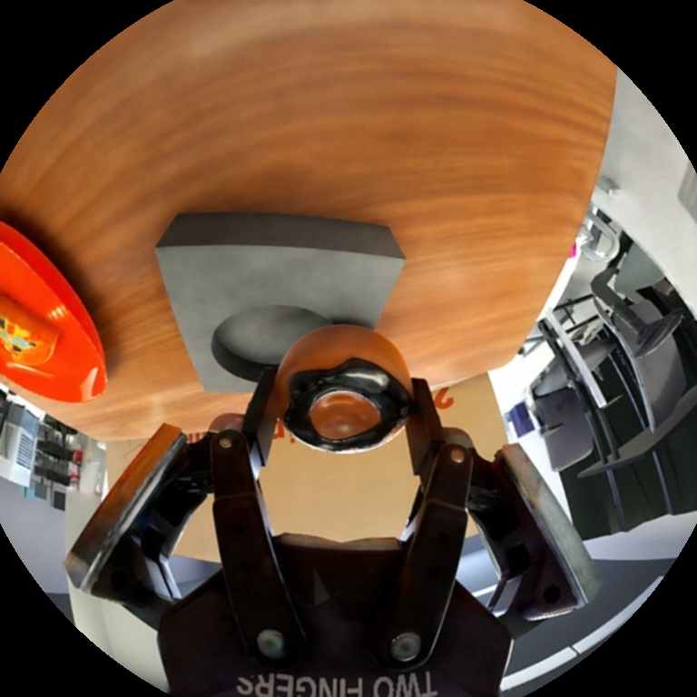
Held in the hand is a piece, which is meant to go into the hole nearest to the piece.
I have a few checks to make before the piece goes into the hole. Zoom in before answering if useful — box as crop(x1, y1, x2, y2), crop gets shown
crop(160, 160, 560, 560)
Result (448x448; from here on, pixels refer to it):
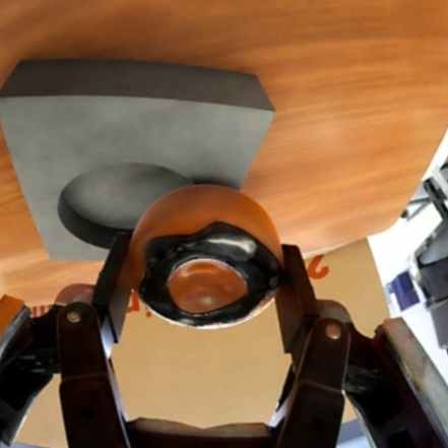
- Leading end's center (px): [206, 244]
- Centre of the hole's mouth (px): [131, 215]
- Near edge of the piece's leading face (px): [211, 182]
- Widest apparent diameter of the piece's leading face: 136 px
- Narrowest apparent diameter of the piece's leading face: 108 px
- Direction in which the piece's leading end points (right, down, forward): [0.01, -0.53, 0.85]
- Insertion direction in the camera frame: [-0.16, -0.81, 0.57]
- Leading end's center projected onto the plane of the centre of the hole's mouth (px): [201, 214]
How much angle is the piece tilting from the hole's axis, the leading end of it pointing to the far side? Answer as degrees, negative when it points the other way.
+23.0
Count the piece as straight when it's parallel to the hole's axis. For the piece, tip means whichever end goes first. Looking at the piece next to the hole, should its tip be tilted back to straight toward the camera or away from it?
Its tip should be tilted back toward the camera.
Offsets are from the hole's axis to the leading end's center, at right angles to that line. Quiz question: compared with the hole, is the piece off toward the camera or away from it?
Away from it
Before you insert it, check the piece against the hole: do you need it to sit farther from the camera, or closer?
Closer
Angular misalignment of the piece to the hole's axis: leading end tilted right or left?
Right
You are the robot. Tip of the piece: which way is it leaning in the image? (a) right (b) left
a
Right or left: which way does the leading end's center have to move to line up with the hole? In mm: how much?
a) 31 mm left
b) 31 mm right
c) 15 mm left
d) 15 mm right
a
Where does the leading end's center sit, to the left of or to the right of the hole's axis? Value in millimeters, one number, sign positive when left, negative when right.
-31
